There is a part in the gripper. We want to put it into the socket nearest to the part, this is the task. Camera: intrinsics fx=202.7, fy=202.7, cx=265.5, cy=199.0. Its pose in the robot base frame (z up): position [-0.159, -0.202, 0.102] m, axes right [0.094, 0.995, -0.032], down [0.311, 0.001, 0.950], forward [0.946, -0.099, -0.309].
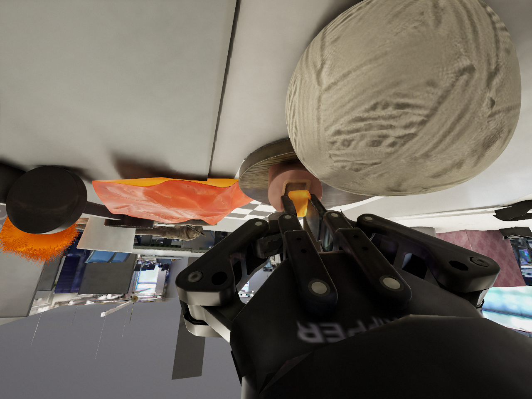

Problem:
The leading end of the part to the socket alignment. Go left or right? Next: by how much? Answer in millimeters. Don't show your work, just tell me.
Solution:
left, 0.6 mm

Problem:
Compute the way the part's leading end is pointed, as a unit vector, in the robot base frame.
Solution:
[0.57, -0.12, -0.82]

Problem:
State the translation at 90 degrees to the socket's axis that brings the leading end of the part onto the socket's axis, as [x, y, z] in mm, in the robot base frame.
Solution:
[0.3, -0.5, 0.3]

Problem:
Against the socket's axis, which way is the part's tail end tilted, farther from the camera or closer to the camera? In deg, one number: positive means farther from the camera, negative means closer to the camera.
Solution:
5
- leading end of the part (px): [296, 199]
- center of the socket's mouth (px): [295, 194]
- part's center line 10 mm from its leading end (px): [298, 207]
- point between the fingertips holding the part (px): [296, 206]
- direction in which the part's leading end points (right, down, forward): [-0.04, -0.60, 0.80]
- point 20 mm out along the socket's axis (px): [297, 207]
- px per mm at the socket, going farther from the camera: 1.0
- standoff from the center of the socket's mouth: 9.2 mm
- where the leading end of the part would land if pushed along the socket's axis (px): [295, 193]
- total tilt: 6°
